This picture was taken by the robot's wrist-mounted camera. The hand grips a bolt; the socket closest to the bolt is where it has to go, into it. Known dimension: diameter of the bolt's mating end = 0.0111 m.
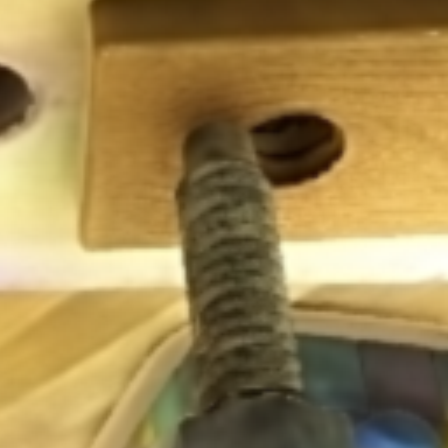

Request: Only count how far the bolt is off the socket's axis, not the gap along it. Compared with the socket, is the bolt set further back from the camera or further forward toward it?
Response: Further forward
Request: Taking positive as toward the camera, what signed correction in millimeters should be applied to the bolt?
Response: -7 mm
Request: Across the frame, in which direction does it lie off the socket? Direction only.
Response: left
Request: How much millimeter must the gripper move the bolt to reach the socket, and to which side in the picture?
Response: 8 mm to the right
